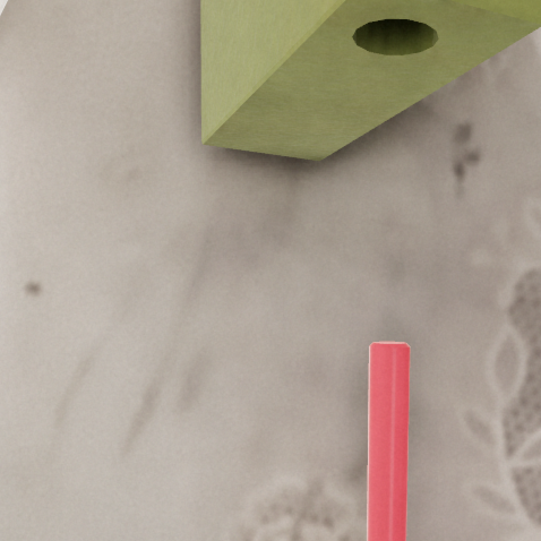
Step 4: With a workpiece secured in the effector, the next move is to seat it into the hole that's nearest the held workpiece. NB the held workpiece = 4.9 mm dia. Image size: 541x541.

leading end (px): (389, 342)
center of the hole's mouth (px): (395, 38)
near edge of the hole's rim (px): (395, 18)
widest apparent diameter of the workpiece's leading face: 41 px
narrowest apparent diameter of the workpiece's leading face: 3 px
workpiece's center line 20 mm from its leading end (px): (387, 505)
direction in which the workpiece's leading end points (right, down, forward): [0.01, -0.99, -0.17]
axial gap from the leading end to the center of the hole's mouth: 33.6 mm
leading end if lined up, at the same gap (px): (391, 341)
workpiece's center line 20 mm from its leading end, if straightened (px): (387, 509)
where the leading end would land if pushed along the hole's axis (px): (393, 50)

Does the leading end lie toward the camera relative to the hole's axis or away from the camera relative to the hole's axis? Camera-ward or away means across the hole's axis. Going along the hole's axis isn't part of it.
away

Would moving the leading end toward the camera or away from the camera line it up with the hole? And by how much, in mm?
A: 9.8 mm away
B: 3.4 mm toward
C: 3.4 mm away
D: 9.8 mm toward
B

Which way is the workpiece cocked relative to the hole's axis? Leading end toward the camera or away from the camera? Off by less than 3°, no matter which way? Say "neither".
toward

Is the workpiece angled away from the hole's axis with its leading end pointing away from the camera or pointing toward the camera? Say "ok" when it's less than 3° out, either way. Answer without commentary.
toward
